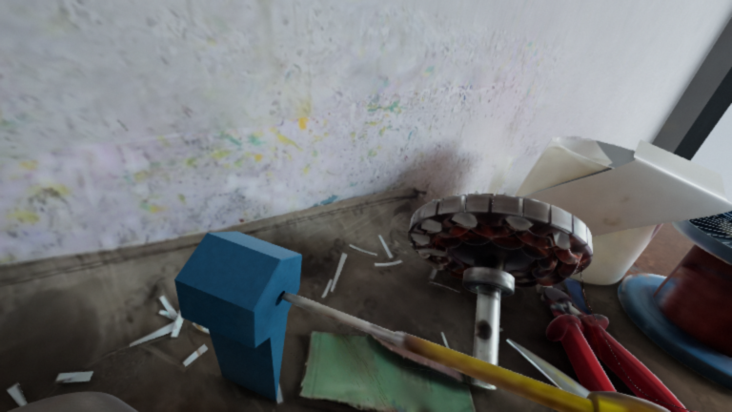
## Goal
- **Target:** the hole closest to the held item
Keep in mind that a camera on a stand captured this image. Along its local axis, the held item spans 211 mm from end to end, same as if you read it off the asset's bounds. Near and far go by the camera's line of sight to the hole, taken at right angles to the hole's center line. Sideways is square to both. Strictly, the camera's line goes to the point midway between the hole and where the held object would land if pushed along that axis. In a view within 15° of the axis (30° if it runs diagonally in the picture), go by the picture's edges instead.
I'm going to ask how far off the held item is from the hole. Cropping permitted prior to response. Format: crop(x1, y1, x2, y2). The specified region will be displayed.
crop(240, 250, 340, 350)
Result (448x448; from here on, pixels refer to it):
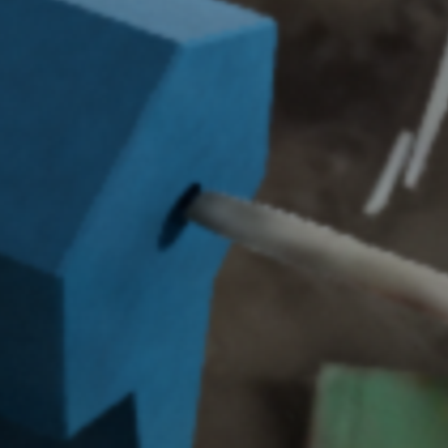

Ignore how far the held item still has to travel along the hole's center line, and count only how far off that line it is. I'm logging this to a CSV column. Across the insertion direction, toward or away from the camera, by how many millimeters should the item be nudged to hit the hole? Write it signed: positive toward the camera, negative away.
-5.9

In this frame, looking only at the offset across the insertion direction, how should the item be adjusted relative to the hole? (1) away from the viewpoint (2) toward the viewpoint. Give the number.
1

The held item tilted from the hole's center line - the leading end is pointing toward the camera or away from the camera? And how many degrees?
away, 6 degrees
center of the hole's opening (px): [179, 216]
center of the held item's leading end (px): [193, 202]
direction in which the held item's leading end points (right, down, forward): [-0.93, -0.25, 0.28]
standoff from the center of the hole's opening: 2.8 mm
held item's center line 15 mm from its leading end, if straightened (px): [344, 260]
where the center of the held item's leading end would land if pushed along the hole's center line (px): [166, 192]
